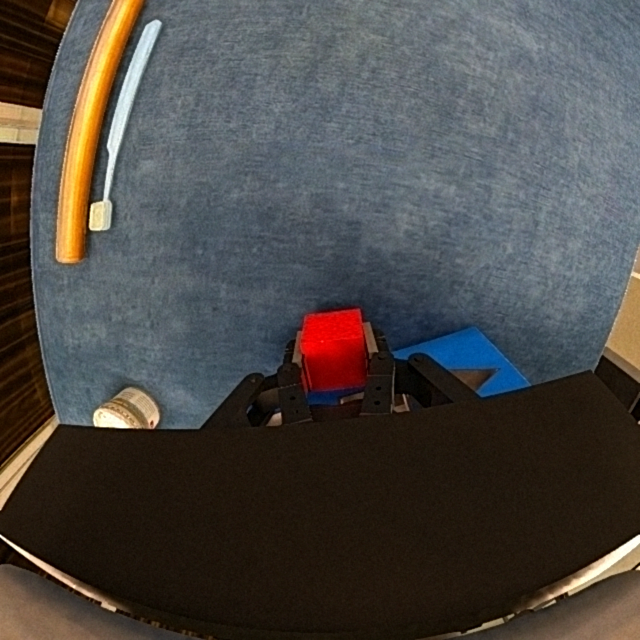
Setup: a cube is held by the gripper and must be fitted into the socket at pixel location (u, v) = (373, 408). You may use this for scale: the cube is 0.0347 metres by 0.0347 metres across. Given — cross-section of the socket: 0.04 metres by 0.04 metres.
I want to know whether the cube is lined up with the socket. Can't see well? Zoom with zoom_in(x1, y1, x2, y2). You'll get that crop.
zoom_in(280, 290, 460, 470)
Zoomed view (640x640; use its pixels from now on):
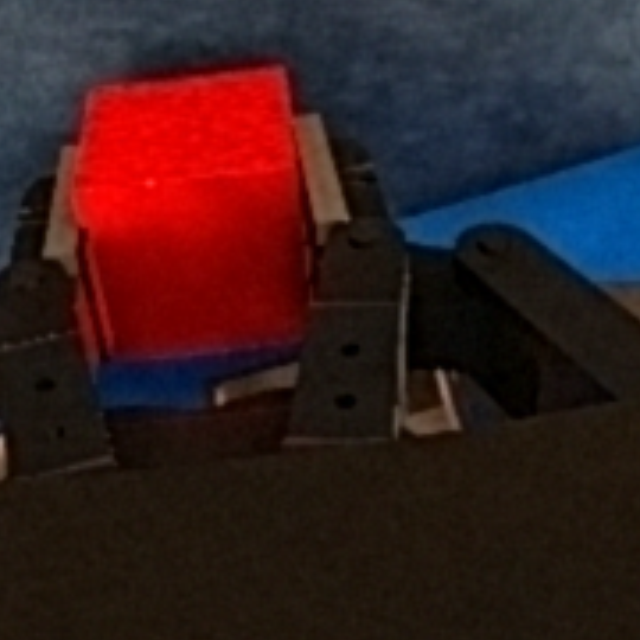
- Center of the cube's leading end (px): (211, 291)
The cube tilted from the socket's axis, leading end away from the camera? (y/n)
Yes
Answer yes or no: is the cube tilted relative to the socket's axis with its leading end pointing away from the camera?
Yes
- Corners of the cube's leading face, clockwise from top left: (122, 247), (299, 227), (314, 342), (110, 362)
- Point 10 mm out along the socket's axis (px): (317, 375)
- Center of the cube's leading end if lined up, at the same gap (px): (306, 342)
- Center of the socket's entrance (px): (331, 421)
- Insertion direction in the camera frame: [0.32, 0.89, 0.32]
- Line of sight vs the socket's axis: 53°
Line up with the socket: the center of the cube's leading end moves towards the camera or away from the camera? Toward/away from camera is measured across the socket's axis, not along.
Towards
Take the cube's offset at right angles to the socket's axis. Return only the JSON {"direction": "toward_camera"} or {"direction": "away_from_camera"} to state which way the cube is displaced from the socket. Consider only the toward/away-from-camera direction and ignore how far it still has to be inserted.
{"direction": "away_from_camera"}
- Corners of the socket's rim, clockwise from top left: (216, 384), (426, 326), (470, 464), (218, 529)
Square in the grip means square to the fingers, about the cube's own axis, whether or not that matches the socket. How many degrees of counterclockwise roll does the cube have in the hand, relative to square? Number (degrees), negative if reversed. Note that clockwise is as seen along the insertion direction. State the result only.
-2
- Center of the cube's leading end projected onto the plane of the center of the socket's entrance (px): (237, 364)
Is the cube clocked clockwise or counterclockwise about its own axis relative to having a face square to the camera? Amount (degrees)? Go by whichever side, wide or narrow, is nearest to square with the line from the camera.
Clockwise, 5°
